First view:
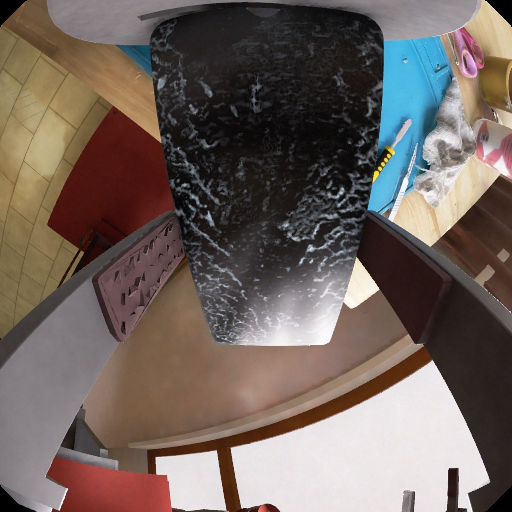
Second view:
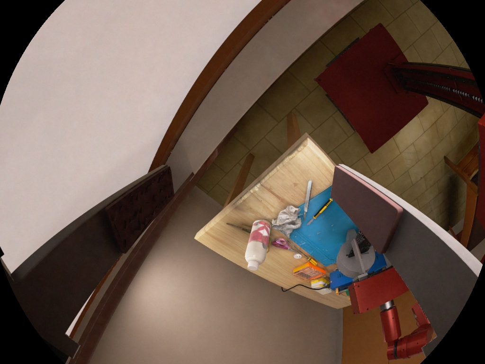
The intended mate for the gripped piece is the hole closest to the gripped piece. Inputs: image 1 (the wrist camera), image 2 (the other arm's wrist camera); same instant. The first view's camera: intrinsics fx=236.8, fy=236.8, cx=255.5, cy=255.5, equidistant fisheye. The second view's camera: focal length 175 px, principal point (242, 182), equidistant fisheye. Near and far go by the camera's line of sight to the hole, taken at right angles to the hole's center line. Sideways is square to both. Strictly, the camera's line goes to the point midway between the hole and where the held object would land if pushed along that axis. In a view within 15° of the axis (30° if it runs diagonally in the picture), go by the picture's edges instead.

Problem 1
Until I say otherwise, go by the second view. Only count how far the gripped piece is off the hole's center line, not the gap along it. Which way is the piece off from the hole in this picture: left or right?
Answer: right
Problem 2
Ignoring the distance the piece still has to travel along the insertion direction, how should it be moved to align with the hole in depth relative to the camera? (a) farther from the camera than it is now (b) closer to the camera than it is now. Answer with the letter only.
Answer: a
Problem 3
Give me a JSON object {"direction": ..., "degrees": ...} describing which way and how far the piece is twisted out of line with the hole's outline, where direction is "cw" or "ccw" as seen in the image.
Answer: {"direction": "ccw", "degrees": 12.8}
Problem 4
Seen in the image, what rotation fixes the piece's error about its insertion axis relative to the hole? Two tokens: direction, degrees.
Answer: clockwise 12.8
